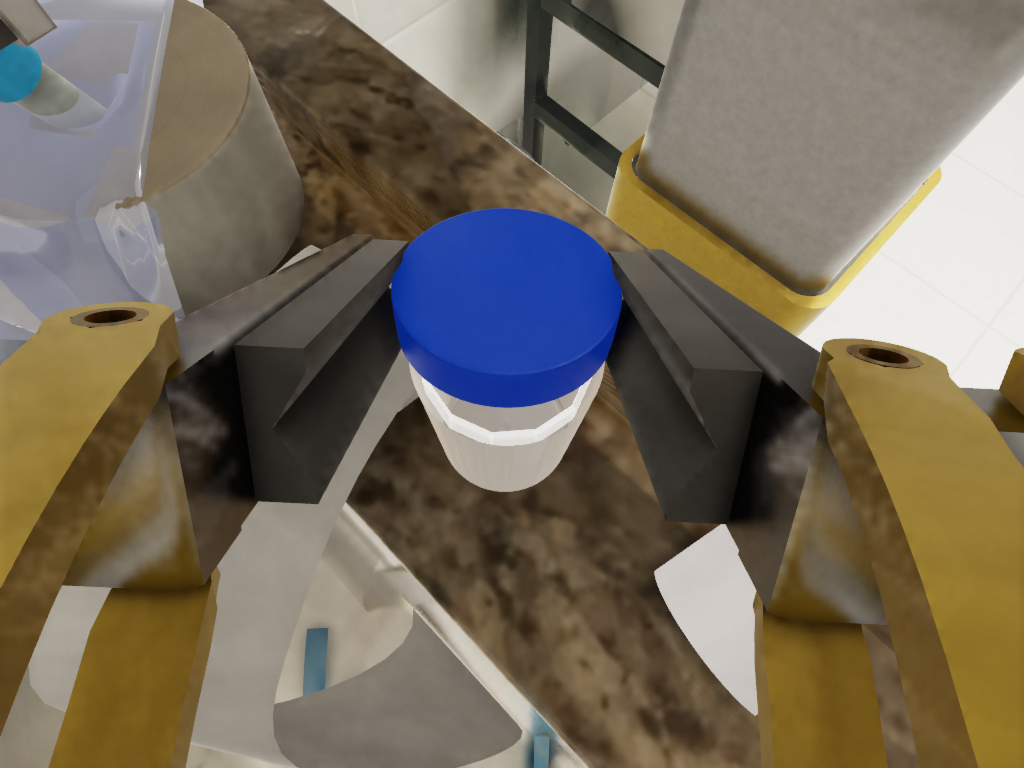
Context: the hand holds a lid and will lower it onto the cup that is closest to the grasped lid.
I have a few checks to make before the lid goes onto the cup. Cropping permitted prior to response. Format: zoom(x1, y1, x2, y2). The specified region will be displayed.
zoom(420, 140, 810, 530)
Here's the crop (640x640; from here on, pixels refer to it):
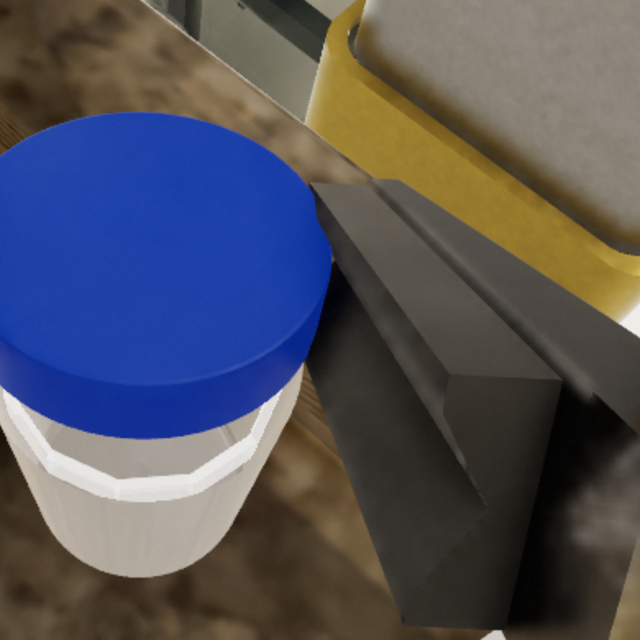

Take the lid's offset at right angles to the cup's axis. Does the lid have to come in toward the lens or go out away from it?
in

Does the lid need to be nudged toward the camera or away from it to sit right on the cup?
Toward it

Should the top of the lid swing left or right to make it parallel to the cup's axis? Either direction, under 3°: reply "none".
none

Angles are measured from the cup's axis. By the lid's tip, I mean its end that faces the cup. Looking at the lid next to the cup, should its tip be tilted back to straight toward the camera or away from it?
Its tip should be tilted back away from the camera.

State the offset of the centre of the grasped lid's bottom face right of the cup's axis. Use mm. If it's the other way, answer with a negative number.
-0.5
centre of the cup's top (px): [143, 353]
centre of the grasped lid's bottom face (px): [141, 289]
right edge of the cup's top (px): [286, 357]
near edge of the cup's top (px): [139, 491]
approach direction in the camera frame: [-0.02, 0.39, 0.92]
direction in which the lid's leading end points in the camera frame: [-0.04, 0.57, 0.82]
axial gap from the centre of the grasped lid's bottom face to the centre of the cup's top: 11.8 mm
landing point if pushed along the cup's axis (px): [140, 331]
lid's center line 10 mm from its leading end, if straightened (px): [142, 248]
